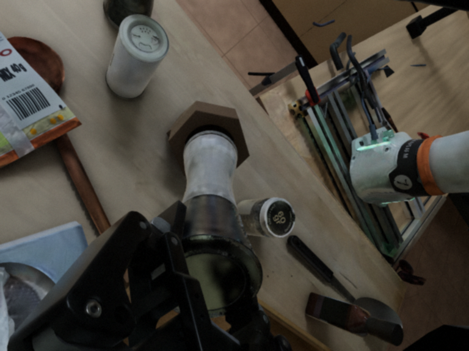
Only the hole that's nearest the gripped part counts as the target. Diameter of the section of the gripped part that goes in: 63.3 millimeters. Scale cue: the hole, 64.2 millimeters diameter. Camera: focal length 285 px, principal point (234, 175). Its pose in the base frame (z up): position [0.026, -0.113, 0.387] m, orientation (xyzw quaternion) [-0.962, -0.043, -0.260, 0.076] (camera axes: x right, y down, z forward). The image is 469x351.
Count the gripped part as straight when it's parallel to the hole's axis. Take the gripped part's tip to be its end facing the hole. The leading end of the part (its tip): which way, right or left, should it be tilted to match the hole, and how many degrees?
Left, 2°
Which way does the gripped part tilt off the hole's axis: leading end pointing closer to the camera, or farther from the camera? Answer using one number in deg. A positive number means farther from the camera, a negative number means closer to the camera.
+4
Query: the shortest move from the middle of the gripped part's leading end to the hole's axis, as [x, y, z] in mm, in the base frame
[1.1, -2.1, -1.4]
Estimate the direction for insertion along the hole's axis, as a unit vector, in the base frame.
[0.28, 0.63, -0.73]
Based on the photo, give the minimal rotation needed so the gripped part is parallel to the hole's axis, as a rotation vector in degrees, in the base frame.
[2, 2, 3]
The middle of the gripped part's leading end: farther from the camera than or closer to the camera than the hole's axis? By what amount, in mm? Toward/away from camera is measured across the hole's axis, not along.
3 mm closer
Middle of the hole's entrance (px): (210, 148)
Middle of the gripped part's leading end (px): (210, 156)
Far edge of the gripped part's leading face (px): (212, 180)
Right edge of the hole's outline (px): (235, 147)
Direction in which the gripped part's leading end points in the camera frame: [-0.06, -0.44, 0.90]
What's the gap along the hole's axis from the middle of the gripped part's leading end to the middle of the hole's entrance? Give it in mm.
Can't tell exactly at this size: roughly 13 to 50 mm. A closer look would settle it.
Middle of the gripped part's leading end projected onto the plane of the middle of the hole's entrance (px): (210, 146)
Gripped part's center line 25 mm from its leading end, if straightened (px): (211, 166)
